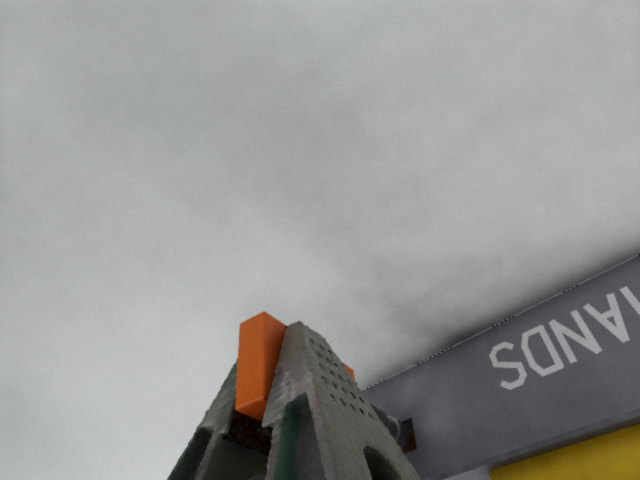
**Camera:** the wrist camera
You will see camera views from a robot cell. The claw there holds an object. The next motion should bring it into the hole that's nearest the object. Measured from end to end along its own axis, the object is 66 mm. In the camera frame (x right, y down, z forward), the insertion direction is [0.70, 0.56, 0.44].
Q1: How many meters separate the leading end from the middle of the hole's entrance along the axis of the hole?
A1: 0.002 m
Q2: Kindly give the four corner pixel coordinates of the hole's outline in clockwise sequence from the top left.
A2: (387, 427), (411, 417), (417, 448), (391, 458)
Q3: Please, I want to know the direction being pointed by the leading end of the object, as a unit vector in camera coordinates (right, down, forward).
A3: [0.57, 0.54, 0.62]
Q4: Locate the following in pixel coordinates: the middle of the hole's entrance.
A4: (401, 437)
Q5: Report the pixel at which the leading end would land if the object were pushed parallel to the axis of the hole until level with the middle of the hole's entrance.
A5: (402, 438)
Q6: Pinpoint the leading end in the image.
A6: (397, 435)
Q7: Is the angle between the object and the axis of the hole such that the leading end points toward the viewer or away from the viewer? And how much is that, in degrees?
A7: 13° away
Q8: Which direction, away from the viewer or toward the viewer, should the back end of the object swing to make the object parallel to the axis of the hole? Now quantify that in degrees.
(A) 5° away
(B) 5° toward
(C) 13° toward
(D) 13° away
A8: D
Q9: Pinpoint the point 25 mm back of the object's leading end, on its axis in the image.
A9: (354, 412)
